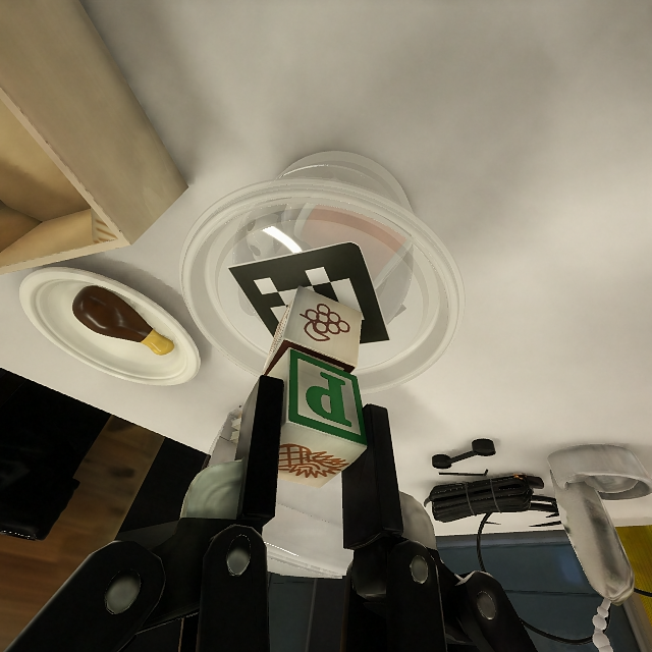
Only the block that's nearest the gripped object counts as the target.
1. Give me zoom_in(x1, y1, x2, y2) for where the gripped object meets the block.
zoom_in(200, 300, 430, 530)
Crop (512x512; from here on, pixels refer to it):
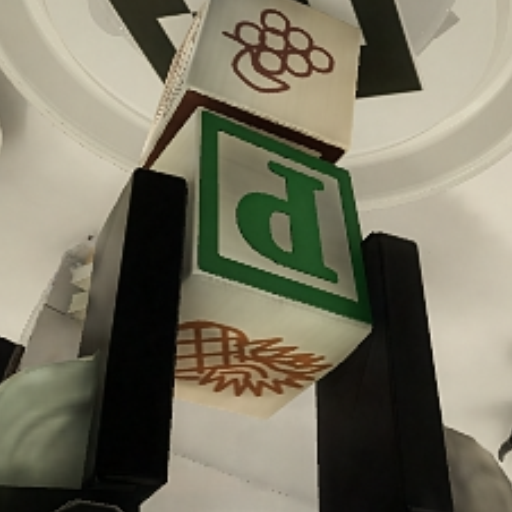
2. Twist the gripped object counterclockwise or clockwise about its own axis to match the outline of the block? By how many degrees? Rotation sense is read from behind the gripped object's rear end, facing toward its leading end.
9 degrees counterclockwise
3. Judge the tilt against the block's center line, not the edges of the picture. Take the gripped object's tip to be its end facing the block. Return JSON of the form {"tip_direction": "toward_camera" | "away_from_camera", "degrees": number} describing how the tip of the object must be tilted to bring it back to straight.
{"tip_direction": "toward_camera", "degrees": 10}
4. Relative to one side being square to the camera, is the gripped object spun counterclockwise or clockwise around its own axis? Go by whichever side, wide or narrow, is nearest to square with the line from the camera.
clockwise
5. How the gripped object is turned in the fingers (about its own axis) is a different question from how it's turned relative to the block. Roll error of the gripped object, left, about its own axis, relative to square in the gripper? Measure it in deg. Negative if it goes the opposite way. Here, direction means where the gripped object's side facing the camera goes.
-9
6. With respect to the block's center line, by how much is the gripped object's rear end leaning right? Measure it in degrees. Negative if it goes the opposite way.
10
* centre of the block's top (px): (236, 163)
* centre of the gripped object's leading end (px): (231, 191)
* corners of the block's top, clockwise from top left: (184, 84), (352, 151), (279, 226), (133, 174)
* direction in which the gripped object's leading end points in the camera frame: [-0.07, -0.63, 0.77]
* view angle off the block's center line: 56 degrees
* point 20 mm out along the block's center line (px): (213, 269)
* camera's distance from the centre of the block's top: 12.7 cm
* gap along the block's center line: 5.6 mm
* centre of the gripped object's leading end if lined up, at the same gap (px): (230, 190)
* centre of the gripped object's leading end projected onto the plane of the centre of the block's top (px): (237, 164)
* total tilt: 14 degrees
